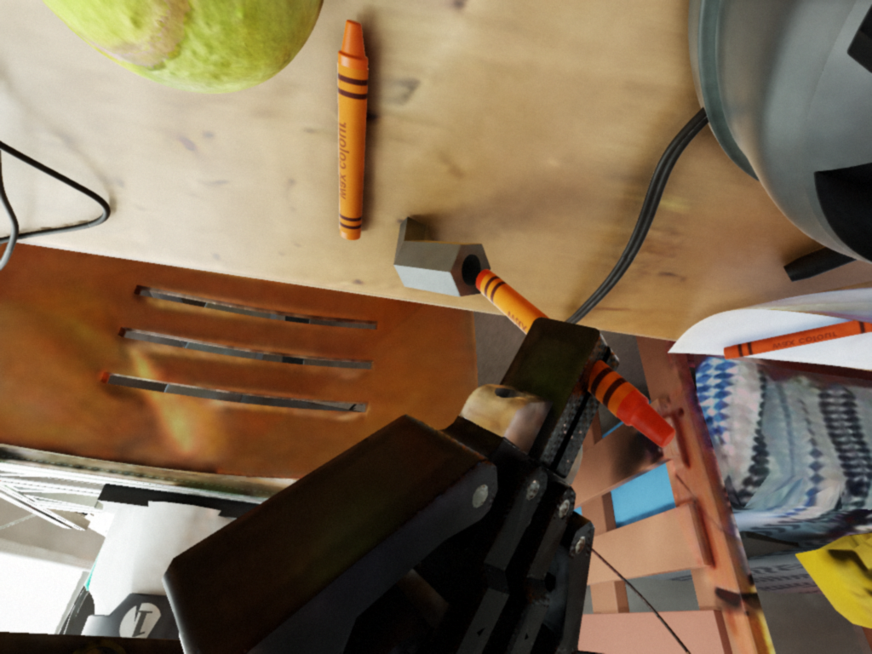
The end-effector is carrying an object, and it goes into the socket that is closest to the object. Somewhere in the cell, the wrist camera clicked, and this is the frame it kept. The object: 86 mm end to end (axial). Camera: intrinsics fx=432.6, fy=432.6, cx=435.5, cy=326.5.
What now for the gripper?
Swing the object's rear end 20° up in the image and 13° farther from the camera, pivoting on its leading end. Move the object 0.003 m up in the image and 0.003 m closer to the camera. Then guide it straight in.
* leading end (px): x=482, y=279
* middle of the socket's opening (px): x=471, y=270
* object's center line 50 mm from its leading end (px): x=567, y=351
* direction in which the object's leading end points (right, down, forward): [-0.41, -0.51, 0.76]
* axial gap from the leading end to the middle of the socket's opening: 0.003 m
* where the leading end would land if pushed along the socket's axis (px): x=476, y=278
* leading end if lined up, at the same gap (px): x=477, y=270
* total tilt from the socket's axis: 24°
